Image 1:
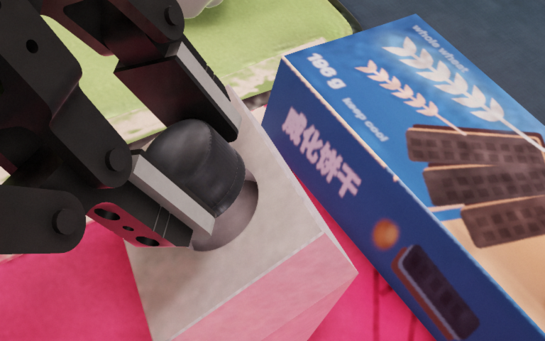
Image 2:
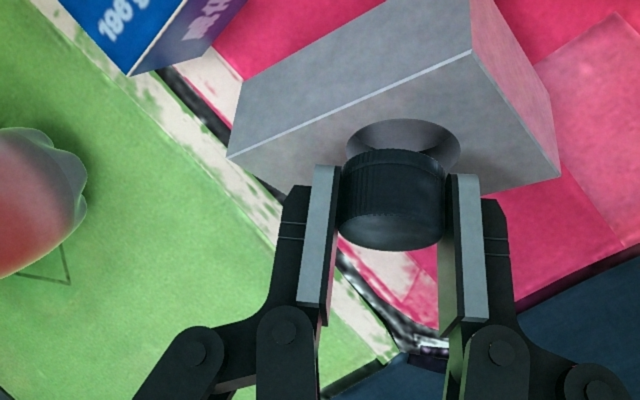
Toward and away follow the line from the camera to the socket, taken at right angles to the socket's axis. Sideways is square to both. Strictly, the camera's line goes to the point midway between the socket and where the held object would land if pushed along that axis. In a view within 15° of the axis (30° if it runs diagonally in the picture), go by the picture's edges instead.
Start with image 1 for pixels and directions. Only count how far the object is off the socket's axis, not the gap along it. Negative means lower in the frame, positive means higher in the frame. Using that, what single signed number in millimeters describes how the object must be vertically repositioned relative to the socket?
-3.2 mm
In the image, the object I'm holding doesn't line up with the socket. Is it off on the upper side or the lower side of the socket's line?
upper
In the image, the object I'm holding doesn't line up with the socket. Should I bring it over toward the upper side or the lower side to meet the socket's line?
lower
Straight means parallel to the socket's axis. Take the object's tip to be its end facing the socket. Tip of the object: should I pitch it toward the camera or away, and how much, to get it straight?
Away, 2.5°
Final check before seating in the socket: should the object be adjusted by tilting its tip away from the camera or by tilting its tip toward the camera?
It should be adjusted by tilting its tip 2.5° away from the camera.
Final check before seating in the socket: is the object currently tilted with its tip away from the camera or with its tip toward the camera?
It is tilted with its tip 2.5° toward the camera.
